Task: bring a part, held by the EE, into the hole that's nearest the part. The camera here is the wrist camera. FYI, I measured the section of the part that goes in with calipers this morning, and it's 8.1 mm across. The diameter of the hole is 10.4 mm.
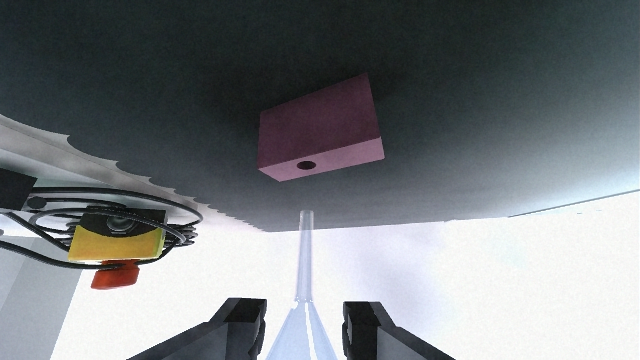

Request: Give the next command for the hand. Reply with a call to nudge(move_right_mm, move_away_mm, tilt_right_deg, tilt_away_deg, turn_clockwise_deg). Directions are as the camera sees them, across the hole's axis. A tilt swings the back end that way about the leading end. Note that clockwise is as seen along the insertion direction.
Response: nudge(0.6, -1.6, 4, 10, 0)
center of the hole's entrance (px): (306, 165)
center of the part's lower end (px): (306, 211)
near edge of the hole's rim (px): (306, 160)
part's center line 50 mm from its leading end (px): (302, 347)
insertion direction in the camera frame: [-0.06, -0.93, 0.37]
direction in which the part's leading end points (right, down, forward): [0.00, -0.85, 0.53]
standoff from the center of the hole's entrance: 24.2 mm
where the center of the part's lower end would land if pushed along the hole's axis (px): (305, 166)
